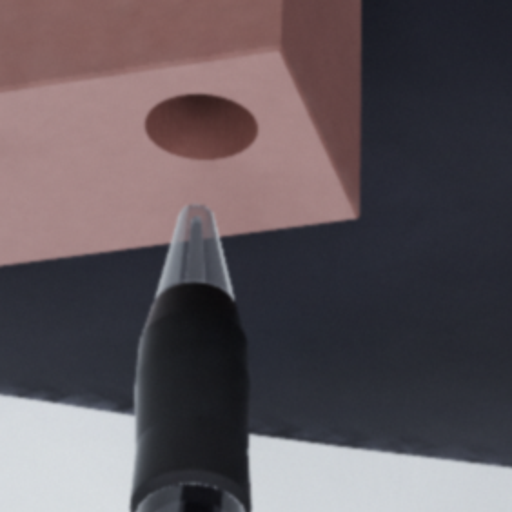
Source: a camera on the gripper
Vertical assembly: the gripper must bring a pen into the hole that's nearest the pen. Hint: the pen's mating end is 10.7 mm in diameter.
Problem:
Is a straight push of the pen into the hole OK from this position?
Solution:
No. Tilt the pen's tail end 15 deg away from the camera, pivoting on its leading end. Shift the pen 5.3 mm away from the camera. Then push it straight in.
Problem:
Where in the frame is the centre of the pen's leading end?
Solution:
(196, 215)
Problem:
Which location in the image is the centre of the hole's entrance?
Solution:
(201, 127)
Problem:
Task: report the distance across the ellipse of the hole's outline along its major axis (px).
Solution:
113 px
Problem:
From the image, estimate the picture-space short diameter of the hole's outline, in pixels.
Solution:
65 px
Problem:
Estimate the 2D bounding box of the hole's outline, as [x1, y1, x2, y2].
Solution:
[144, 94, 257, 159]
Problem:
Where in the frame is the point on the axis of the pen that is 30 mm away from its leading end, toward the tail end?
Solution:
(192, 438)
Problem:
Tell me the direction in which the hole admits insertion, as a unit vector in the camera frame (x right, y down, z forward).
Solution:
[0.00, -0.84, 0.54]
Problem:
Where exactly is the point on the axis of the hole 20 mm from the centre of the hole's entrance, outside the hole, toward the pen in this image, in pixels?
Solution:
(192, 289)
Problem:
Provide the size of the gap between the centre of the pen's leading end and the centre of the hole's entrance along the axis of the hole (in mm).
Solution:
14.6 mm
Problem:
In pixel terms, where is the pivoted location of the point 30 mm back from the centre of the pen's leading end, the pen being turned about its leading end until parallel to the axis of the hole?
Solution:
(181, 485)
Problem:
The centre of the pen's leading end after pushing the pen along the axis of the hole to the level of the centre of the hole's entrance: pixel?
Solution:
(203, 98)
